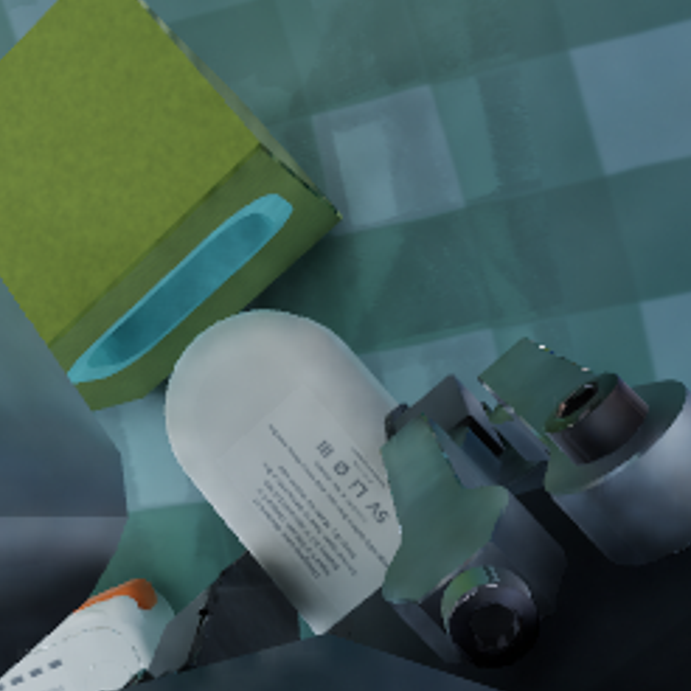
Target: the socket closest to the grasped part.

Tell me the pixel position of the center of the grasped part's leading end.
(208, 337)
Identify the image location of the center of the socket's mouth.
(183, 293)
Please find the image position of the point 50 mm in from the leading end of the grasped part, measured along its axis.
(381, 543)
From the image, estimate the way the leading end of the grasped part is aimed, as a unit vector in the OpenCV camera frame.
[-0.63, -0.76, 0.17]
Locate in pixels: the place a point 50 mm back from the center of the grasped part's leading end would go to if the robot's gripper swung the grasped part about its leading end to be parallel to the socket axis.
(380, 541)
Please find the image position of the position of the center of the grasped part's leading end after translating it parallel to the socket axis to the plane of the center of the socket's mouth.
(177, 300)
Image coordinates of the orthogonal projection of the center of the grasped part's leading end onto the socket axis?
(214, 330)
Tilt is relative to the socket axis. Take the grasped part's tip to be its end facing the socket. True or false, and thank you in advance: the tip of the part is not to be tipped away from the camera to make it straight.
True
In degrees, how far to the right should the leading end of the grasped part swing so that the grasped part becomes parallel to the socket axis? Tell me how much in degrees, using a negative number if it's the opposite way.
0
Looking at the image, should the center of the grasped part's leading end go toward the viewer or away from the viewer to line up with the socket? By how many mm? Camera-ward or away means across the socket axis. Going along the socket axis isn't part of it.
Can't tell exactly from this view: probably between 8.0 mm toward and 3.0 mm away. A closer look or another angle would help.
